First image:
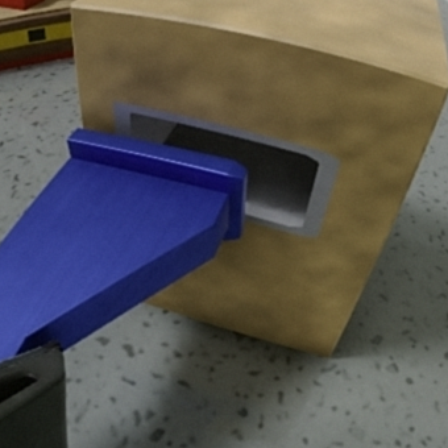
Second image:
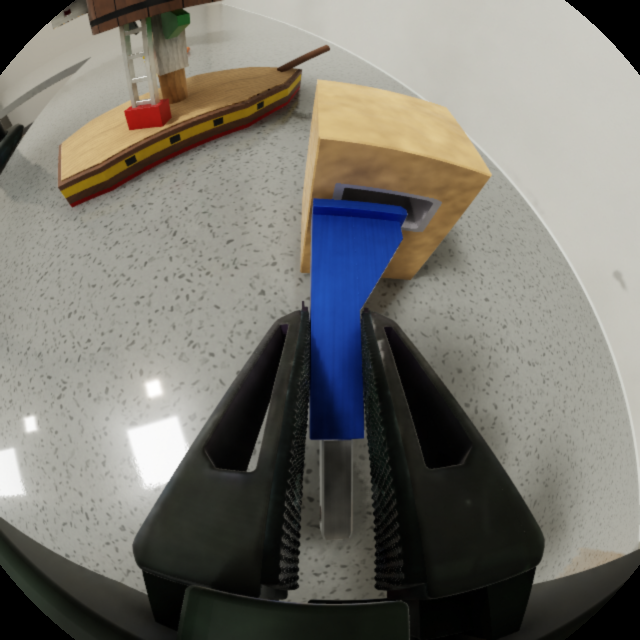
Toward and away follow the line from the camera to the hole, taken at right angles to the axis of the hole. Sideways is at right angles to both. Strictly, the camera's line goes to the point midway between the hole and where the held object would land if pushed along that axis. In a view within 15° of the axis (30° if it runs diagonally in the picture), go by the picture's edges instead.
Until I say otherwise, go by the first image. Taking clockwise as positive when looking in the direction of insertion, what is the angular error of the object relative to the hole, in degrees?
-3°
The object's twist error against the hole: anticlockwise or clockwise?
The twist error is anticlockwise.
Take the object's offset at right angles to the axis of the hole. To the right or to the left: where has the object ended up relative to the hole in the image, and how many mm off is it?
To the left, 8.2 mm
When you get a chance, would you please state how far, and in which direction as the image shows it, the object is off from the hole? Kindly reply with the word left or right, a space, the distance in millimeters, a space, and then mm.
left 8.2 mm
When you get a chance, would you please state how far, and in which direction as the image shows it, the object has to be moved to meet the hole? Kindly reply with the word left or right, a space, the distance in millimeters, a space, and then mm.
right 8.2 mm
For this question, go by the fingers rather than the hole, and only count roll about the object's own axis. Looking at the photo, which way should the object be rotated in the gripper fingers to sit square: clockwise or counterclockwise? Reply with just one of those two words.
counterclockwise
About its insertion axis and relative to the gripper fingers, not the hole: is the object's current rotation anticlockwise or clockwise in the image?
clockwise
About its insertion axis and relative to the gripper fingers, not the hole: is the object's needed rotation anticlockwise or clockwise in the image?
anticlockwise
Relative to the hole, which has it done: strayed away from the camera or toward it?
away
